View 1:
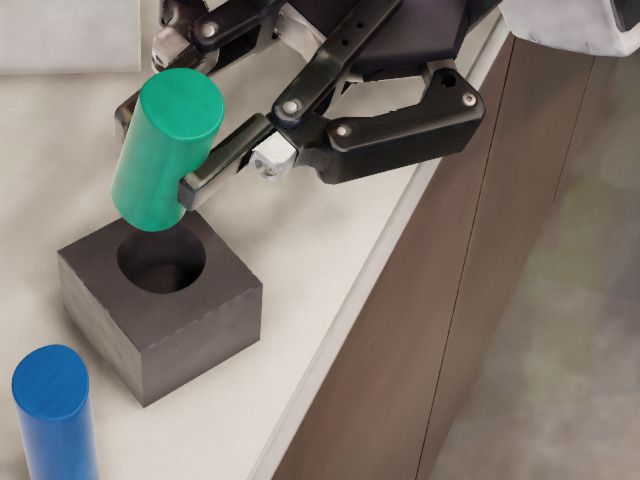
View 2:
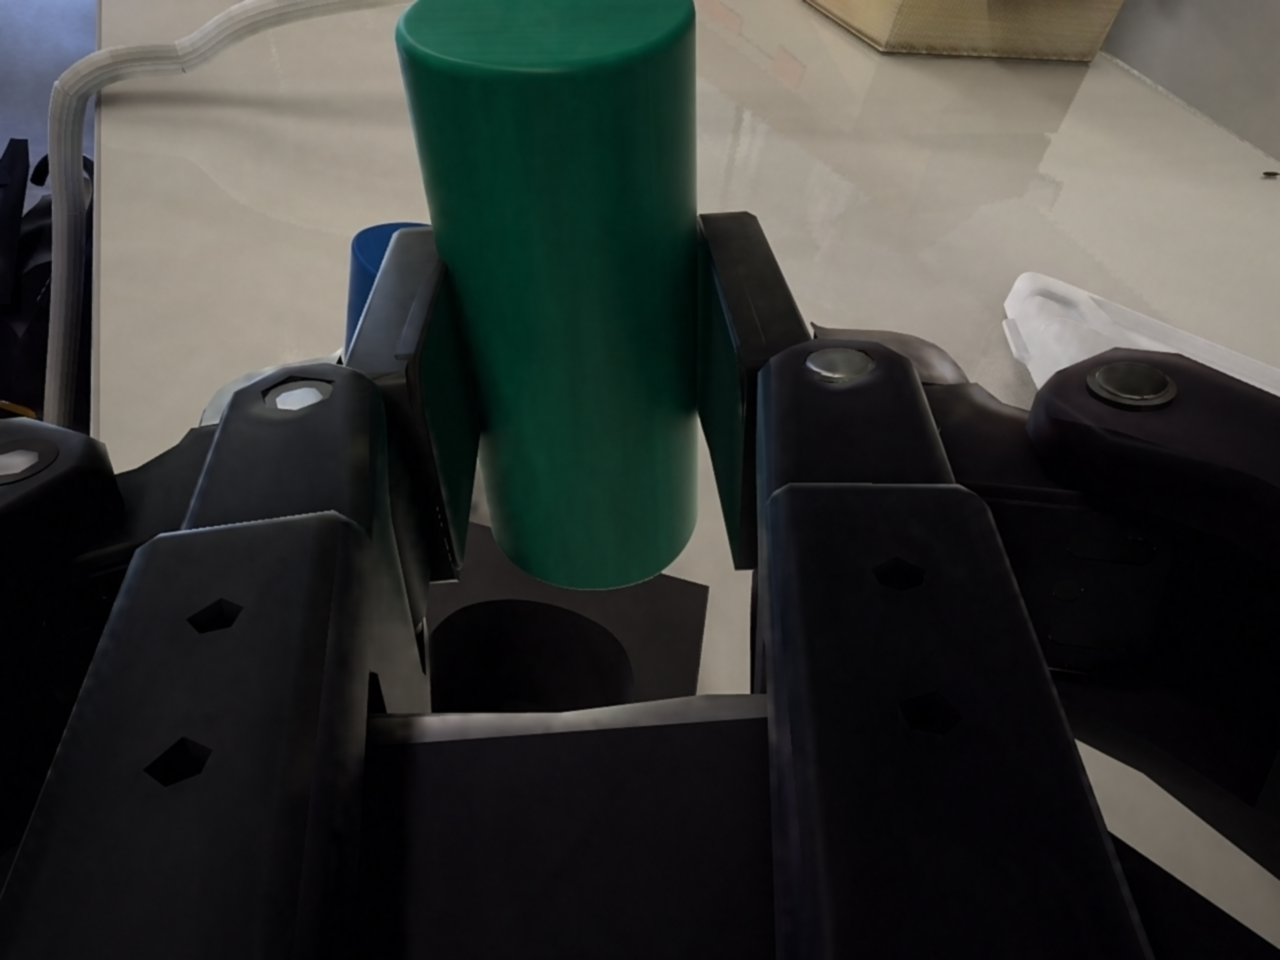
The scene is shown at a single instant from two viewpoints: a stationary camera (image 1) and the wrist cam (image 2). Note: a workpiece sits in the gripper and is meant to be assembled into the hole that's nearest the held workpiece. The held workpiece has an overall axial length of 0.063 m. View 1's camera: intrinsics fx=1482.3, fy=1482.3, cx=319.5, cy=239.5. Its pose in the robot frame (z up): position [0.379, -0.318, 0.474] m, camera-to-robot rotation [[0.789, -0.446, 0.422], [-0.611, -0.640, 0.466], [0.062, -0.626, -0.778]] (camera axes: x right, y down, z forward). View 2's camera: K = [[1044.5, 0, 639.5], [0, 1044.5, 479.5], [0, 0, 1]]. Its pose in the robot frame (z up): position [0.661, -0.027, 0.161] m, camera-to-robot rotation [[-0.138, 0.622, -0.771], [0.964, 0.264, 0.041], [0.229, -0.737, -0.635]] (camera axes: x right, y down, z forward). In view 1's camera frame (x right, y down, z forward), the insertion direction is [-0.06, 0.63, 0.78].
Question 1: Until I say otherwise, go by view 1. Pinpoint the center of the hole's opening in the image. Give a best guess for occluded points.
[161, 257]

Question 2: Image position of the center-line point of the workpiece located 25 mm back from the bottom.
[161, 162]

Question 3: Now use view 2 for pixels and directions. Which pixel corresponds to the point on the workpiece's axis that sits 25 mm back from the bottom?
[581, 355]

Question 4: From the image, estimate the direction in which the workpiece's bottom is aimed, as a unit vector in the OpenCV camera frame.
[0.04, 0.74, 0.67]

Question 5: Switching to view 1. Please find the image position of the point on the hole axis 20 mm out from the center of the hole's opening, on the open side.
[160, 223]

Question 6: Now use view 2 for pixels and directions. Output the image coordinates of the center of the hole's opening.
[529, 680]

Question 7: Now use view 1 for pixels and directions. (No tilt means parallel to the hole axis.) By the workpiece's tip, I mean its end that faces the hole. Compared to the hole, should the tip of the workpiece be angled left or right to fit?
Right.

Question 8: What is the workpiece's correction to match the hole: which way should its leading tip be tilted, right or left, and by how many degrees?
Right, 11.1 degrees

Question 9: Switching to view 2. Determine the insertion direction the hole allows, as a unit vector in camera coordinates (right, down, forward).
[-0.23, 0.74, 0.64]

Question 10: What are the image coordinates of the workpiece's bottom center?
[597, 513]

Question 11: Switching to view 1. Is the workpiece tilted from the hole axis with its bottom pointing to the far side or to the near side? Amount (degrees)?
11.4° to the far side

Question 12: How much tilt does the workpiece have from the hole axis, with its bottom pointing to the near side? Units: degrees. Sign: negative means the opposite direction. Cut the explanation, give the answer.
-11.4

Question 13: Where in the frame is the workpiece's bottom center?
[149, 197]

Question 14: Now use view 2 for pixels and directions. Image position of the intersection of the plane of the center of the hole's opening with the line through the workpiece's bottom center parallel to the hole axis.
[552, 672]

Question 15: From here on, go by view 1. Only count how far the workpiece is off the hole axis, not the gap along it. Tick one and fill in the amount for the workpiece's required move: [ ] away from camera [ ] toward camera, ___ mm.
Toward camera, 1 mm

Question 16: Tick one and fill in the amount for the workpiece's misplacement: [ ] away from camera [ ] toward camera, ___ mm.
Away from camera, 1 mm

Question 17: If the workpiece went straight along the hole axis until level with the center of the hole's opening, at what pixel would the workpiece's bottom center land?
[151, 255]

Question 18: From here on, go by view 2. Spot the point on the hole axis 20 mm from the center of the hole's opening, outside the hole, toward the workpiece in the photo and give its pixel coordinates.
[553, 590]

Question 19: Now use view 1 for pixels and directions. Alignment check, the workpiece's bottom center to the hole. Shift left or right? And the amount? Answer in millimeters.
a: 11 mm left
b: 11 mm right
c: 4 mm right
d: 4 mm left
c

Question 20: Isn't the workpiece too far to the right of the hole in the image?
No
